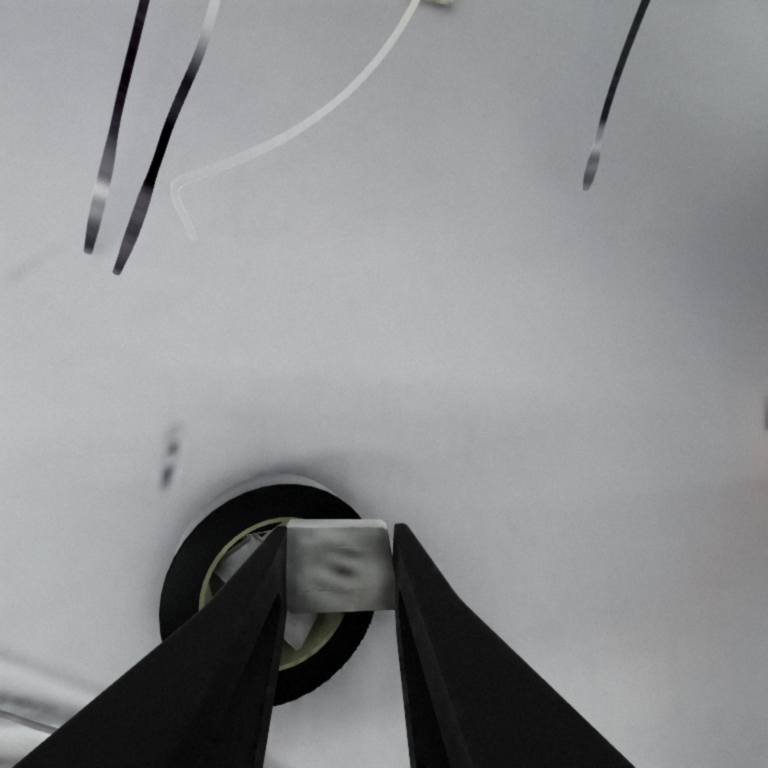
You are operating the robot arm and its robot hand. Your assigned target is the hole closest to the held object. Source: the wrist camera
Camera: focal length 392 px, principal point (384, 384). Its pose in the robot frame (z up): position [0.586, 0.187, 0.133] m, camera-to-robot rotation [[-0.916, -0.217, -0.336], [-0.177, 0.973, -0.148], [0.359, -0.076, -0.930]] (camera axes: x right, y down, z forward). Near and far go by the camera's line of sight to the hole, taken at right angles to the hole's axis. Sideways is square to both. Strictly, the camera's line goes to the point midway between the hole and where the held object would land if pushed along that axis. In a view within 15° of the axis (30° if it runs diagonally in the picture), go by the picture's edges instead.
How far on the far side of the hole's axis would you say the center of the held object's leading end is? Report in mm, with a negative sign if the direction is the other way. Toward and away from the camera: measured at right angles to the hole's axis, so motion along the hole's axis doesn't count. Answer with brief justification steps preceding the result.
Leading end at (342, 557), hole at (280, 593)
Gap along the axis ≈ 6.9 mm
Pushed straight in, it lands at (336, 549)
Its miss has a component of 6.8 px to the near side
Scale that way ≈ 3.52 px/mm
Offset = 6.8 / 3.52 = 1.9 mm
=> -1.9

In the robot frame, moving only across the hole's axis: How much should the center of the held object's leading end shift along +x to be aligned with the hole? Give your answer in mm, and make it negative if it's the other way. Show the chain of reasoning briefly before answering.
Move right ≈ -17.9 mm, along [-0.80, -0.60, 0.00]
Move to the far side ≈ 1.9 mm, along [-0.60, 0.80, 0.00]
x: -17.9 × -0.8 + 1.9 × -0.6 = 13.2 mm
=> 13.2

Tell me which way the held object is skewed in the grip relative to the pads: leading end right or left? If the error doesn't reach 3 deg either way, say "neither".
neither

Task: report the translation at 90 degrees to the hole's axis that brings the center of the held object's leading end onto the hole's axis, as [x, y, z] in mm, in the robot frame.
[13.1, 12.4, 0.0]

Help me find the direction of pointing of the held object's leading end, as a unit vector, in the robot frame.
[-0.29, -0.04, -0.95]

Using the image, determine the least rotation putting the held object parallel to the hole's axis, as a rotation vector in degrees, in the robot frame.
[2, -17, 0]

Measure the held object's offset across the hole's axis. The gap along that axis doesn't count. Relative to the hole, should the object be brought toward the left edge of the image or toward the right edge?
It should be brought toward the left edge.

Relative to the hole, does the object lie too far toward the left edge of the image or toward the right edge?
It lies too far toward the right edge.

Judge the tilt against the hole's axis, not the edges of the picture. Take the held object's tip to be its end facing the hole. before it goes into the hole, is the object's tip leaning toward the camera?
no

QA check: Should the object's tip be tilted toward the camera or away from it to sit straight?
The tip should be tilted 9° toward the camera.

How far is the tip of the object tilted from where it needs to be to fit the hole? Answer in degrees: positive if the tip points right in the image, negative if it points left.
+15°
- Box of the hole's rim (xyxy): [205, 521, 347, 667]
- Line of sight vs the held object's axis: 18 deg
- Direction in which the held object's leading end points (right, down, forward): [-0.07, 0.10, 0.99]
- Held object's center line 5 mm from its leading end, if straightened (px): (347, 563)
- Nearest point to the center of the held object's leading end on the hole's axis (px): (283, 604)
